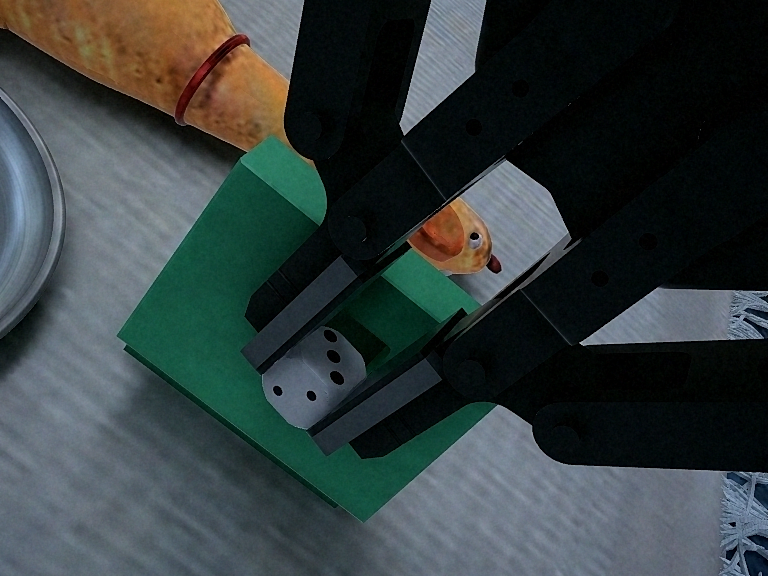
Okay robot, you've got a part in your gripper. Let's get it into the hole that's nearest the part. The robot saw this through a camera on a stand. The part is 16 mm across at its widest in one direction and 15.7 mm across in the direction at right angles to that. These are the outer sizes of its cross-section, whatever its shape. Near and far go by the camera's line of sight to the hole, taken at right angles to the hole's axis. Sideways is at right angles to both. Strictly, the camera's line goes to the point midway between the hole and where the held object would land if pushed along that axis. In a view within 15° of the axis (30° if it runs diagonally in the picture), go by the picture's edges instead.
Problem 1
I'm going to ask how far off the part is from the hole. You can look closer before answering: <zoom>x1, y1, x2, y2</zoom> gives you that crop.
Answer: <zoom>270, 220, 500, 450</zoom>
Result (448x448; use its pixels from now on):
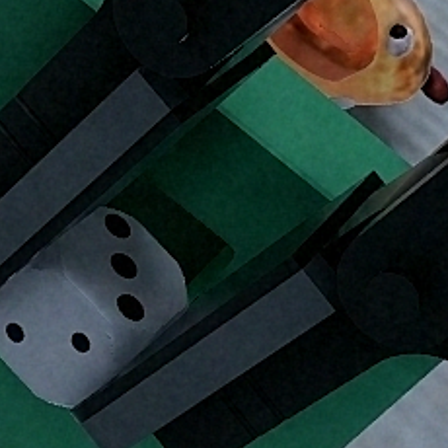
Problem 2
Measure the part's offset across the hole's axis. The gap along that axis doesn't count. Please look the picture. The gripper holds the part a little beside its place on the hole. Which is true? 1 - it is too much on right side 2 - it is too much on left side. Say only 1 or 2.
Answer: 1
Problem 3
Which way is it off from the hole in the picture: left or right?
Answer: Right
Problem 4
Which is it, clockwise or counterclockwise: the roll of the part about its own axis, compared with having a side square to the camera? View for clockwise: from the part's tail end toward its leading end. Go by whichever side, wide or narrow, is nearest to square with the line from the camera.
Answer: counterclockwise
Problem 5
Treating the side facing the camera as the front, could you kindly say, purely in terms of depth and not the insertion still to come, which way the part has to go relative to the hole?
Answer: Toward the back
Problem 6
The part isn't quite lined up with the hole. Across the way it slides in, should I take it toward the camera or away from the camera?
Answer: away
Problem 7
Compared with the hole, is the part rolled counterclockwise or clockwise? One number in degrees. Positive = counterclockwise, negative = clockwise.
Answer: 0
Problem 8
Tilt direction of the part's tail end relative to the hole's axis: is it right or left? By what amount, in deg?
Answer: 15 degrees left
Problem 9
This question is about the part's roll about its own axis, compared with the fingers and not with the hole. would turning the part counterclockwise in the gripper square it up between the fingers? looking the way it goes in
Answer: no
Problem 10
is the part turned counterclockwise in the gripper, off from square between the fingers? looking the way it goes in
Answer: yes
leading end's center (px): (123,277)
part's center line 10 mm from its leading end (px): (77,313)
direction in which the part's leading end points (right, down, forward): [0.45, -0.32, 0.83]
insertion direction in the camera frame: [0.21, -0.42, 0.88]
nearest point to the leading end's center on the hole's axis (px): (97,292)
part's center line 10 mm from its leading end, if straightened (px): (98,323)
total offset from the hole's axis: 4.0 mm
